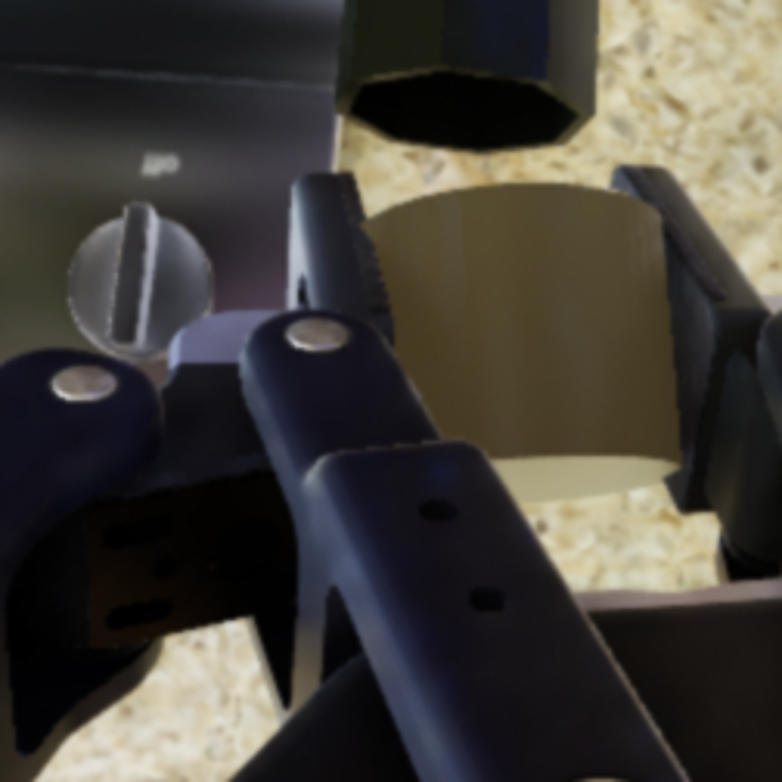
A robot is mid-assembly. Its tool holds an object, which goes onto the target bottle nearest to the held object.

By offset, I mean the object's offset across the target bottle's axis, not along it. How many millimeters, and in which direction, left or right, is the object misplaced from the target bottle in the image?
5.1 mm, right
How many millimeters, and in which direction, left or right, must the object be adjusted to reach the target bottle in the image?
5.1 mm, left
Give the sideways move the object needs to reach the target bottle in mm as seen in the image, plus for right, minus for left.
-5.1 mm
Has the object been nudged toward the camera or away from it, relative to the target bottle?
Away from it
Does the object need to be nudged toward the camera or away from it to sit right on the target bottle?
Toward it
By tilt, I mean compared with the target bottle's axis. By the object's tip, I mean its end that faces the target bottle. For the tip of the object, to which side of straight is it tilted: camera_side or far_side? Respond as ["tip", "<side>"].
["tip", "far_side"]
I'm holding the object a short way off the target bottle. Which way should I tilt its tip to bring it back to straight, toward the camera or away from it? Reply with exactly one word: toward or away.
toward
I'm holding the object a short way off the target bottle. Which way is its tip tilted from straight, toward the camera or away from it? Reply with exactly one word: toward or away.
away
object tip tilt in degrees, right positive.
-7.5
